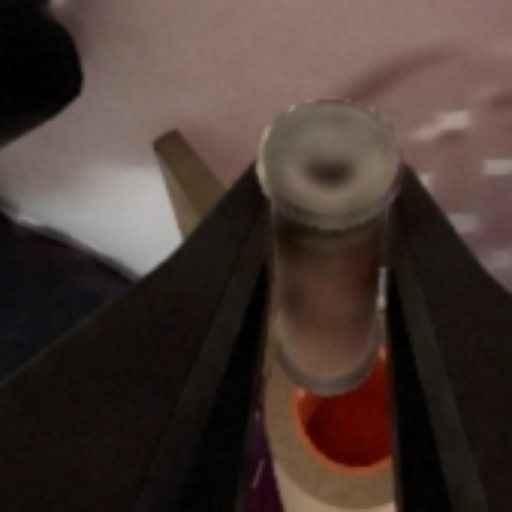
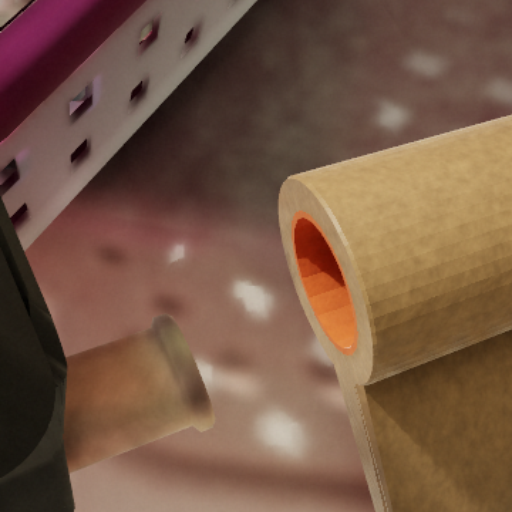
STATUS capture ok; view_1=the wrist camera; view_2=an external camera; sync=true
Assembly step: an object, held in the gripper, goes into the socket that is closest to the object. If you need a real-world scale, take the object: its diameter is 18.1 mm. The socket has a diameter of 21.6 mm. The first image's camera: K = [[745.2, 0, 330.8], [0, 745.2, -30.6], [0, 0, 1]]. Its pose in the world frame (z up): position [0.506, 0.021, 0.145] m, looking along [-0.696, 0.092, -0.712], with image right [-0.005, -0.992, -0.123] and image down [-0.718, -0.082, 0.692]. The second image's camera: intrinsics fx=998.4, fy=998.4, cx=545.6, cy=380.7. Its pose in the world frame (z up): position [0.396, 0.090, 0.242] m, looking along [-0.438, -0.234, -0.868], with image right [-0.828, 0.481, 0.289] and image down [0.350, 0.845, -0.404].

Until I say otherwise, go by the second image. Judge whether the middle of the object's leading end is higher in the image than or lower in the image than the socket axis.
Lower

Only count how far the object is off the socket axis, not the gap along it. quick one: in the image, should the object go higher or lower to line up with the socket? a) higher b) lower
a

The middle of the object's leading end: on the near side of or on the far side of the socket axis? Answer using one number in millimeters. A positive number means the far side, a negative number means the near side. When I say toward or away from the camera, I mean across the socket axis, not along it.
-0.4

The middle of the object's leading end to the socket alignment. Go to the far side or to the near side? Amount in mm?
Far side, 0.4 mm

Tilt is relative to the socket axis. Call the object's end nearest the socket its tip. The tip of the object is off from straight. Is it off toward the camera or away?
toward

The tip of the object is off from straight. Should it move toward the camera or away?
away

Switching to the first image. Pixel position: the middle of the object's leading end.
(327, 338)

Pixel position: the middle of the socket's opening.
(355, 399)

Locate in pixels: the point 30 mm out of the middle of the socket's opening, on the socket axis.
(358, 340)

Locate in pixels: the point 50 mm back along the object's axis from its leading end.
(330, 165)

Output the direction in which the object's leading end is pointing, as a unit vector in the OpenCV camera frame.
[-0.01, 0.76, 0.65]

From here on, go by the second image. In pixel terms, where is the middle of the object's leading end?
(193, 369)

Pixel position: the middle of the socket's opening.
(323, 284)

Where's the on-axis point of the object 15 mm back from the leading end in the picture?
(90, 406)

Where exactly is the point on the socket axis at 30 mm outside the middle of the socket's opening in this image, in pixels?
(133, 347)

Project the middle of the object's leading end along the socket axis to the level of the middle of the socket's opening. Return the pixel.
(337, 318)

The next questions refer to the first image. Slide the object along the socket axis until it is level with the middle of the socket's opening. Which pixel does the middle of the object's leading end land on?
(328, 384)

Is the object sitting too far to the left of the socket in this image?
Yes
